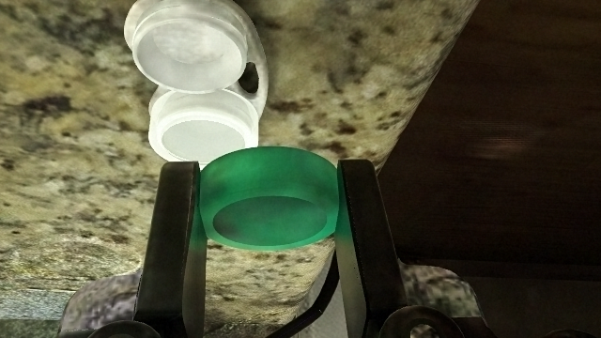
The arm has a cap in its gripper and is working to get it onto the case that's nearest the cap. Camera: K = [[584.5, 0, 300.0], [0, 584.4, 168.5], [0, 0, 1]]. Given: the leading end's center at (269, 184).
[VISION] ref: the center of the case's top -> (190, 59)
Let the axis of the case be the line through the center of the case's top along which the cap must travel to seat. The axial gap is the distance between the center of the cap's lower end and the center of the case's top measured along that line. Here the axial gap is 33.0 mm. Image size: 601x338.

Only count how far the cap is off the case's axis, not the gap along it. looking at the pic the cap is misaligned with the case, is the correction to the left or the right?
to the left

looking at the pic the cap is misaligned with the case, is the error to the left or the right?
to the right

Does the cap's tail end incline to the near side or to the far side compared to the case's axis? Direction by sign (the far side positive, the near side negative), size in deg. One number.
-0.7

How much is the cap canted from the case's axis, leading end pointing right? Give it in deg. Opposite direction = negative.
-1.3

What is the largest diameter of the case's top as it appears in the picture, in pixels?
116 px

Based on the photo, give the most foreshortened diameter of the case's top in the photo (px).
74 px

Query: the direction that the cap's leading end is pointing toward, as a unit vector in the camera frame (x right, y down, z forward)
[-0.05, -0.86, 0.51]

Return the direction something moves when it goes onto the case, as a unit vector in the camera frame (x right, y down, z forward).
[-0.03, -0.86, 0.51]

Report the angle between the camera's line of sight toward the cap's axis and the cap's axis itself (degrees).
60.5°

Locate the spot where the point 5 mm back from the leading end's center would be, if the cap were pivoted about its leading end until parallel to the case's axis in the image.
(269, 205)

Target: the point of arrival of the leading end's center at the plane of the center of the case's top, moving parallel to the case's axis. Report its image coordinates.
(268, 65)

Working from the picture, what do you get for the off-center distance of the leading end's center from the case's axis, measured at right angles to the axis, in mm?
18.8 mm
